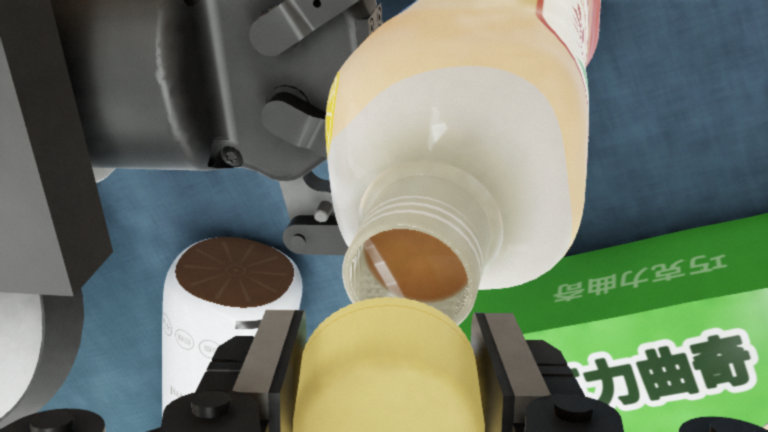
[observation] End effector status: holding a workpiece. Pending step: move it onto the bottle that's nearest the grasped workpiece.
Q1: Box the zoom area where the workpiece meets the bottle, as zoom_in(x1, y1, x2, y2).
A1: zoom_in(180, 42, 570, 432)
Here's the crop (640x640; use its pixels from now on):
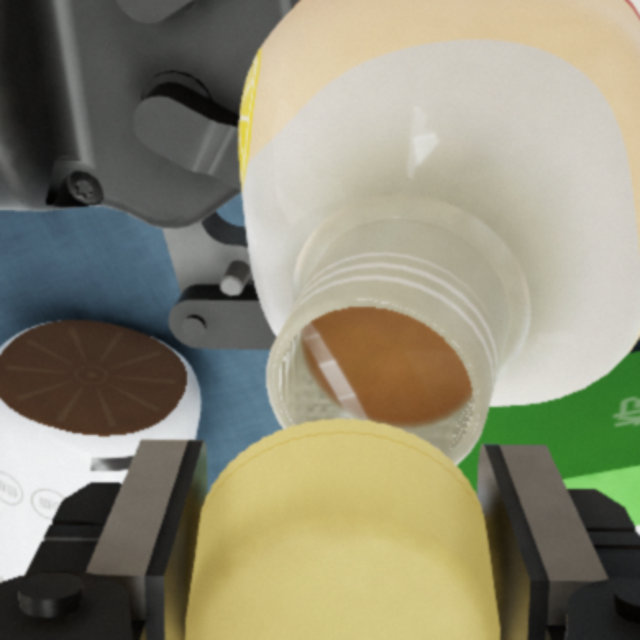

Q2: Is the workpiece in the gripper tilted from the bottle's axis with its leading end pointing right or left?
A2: Left

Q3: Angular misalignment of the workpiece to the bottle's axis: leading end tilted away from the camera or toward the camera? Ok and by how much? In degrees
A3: Away, 8°

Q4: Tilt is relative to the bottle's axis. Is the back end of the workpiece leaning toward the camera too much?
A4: Yes

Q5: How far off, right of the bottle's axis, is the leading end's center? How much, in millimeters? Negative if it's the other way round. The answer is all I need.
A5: 2.1

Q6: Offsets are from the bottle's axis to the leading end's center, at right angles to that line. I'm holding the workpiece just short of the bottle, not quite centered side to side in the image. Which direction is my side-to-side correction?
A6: Leftward.

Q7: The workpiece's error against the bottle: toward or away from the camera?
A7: Away

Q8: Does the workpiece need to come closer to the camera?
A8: Yes.
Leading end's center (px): (341, 542)
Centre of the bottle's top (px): (374, 394)
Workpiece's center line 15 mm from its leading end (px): (342, 632)
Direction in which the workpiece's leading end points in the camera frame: [0.00, -0.42, 0.91]
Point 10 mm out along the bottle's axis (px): (355, 444)
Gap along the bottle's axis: 17.4 mm
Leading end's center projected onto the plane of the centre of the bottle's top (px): (375, 447)
